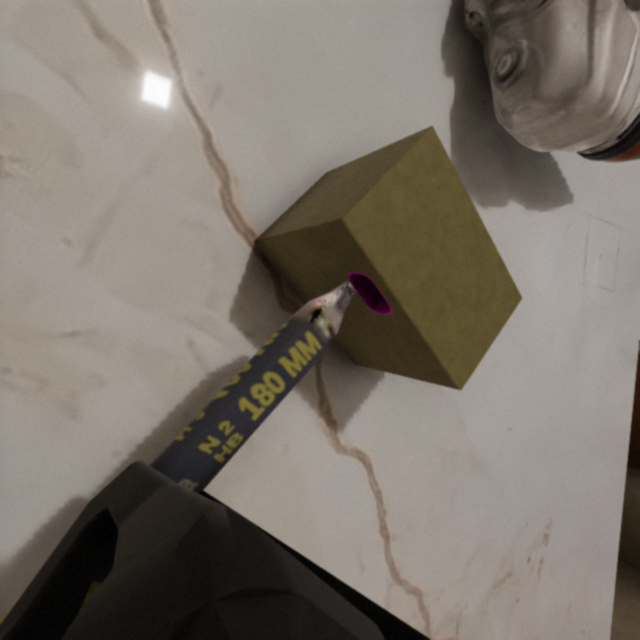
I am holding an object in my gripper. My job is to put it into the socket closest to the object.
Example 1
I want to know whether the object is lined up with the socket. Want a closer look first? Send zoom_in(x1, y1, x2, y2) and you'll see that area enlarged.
zoom_in(190, 170, 440, 420)
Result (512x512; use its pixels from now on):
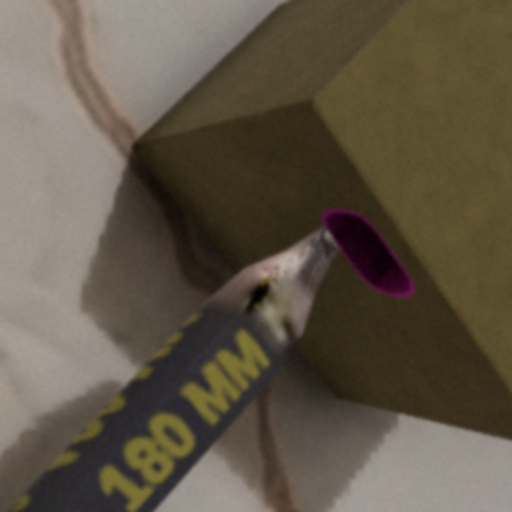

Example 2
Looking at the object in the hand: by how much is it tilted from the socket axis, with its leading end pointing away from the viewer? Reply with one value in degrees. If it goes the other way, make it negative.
-1

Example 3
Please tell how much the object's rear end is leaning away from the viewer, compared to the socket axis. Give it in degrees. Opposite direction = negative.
1

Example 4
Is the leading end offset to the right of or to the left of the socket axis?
Left

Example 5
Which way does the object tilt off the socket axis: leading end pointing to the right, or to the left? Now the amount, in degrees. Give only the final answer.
Right, 1°

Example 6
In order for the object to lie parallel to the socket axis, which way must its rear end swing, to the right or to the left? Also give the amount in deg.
Right, 1°

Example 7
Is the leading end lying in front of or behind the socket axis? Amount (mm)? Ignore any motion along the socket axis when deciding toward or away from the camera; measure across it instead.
In front, 9.4 mm

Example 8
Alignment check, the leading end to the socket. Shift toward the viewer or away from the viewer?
Away

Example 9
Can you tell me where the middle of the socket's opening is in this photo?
(368, 254)

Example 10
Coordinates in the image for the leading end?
(330, 238)

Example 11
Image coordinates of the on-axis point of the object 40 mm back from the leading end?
(127, 460)

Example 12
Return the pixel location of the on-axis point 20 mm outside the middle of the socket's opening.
(285, 351)

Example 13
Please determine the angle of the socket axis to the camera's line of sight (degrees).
63°

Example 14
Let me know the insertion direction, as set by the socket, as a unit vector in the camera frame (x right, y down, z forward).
[0.62, -0.71, 0.34]

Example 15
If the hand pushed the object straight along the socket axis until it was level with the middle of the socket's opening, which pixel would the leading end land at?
(359, 205)
